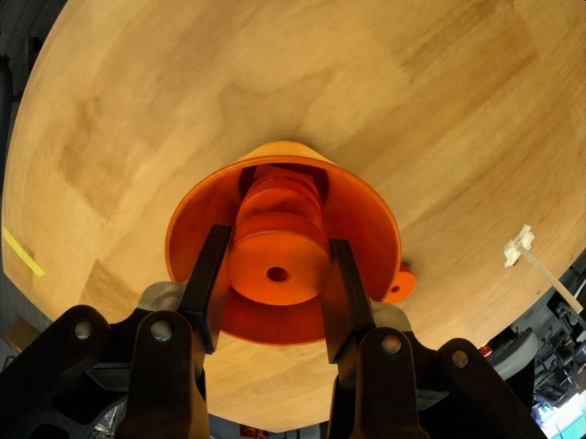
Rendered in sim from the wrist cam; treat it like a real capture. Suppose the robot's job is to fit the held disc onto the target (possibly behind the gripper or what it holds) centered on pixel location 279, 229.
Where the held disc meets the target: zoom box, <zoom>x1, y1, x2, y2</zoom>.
<zoom>170, 120, 350, 300</zoom>
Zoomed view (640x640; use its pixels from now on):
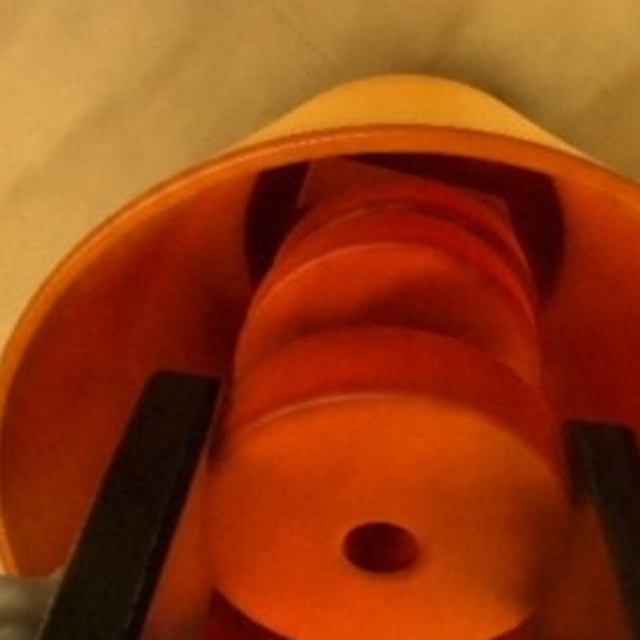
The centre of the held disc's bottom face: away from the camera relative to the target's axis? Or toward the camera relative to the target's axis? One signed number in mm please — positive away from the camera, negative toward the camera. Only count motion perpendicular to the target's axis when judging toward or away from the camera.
0
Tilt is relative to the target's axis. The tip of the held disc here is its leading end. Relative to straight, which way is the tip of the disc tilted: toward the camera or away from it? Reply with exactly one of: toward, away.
toward
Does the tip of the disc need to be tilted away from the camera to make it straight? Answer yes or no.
yes
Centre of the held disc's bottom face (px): (384, 474)
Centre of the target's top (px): (387, 388)
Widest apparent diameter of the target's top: 312 px
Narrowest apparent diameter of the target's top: 270 px
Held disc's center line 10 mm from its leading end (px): (380, 549)
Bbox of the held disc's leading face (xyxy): [204, 322, 566, 589]
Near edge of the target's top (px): (394, 239)
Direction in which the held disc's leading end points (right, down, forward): [0.00, -0.59, 0.81]
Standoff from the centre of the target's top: 17 mm
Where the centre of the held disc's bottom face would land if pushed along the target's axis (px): (387, 387)
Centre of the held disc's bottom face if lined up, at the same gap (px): (384, 475)
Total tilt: 8°
